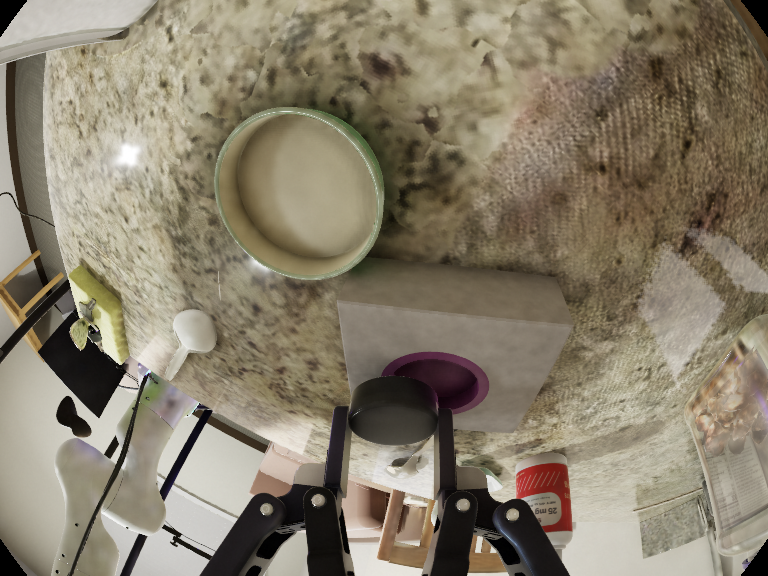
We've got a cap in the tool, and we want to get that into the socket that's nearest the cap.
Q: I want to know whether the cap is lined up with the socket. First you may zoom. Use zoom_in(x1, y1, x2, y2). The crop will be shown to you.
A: zoom_in(270, 250, 510, 490)
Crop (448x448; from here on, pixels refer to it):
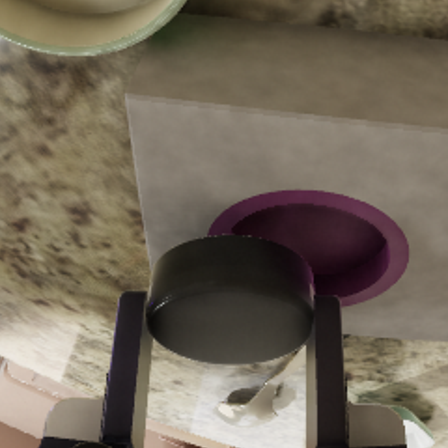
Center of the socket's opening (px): [306, 257]
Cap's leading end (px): [231, 282]
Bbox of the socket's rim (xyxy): [224, 203, 390, 300]
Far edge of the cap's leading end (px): [229, 321]
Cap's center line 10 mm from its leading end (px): [231, 316]
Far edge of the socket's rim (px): [297, 299]
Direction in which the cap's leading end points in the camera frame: [0.04, -0.59, 0.81]
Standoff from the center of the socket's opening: 8 mm
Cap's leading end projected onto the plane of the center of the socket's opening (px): [237, 256]

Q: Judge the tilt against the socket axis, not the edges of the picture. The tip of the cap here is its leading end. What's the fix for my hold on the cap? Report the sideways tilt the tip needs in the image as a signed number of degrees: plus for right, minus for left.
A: 8°

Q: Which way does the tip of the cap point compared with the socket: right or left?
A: Left

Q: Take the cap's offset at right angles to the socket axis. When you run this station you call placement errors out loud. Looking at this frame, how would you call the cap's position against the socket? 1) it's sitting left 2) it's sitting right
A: 1

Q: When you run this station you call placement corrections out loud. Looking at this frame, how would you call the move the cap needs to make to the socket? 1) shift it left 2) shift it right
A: 2

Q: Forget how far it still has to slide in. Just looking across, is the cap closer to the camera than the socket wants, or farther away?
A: farther away

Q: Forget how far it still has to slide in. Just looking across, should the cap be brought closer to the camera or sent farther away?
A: closer
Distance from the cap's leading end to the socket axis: 18 mm
